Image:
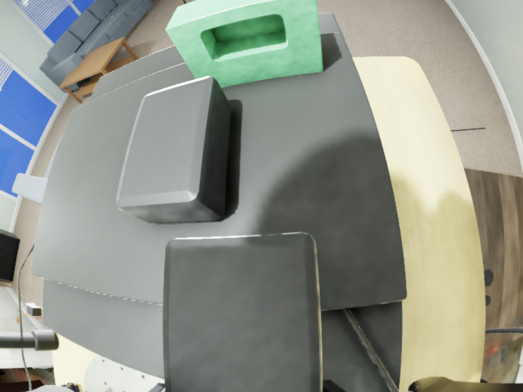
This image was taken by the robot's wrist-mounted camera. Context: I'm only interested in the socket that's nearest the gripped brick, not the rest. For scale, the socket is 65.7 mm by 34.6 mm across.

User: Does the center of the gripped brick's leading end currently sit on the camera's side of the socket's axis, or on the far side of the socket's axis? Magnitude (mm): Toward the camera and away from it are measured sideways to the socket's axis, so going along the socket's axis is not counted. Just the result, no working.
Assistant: 0 mm
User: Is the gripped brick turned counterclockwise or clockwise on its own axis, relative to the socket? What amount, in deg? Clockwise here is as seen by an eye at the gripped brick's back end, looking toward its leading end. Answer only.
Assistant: Clockwise, 6°
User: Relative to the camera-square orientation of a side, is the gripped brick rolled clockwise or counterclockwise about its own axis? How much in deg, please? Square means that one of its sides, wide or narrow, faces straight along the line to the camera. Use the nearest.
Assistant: Counterclockwise, 12°
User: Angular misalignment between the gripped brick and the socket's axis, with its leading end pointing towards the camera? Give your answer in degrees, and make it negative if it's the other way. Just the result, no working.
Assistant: -3
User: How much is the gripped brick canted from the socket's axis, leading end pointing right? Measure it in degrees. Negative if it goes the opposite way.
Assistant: -1
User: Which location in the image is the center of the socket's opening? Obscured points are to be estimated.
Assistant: (244, 38)
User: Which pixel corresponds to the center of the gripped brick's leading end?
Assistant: (242, 242)
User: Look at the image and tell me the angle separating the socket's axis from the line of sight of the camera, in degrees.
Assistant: 33°
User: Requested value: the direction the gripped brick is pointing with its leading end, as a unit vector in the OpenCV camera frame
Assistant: [-0.03, -0.91, 0.41]
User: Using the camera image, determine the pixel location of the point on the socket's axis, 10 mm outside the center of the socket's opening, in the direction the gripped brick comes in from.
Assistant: (243, 45)
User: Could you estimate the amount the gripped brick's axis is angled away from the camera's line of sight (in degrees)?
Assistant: 77°
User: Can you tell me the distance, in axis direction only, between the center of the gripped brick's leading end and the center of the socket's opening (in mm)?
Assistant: 154 mm
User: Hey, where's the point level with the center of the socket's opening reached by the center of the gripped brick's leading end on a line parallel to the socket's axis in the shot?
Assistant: (249, 39)
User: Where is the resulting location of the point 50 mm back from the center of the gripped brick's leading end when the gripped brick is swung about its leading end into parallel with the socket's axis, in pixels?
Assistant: (241, 348)
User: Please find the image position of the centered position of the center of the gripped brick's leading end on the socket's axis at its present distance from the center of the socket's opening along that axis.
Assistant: (234, 241)
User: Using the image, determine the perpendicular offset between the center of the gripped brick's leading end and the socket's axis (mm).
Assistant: 4 mm
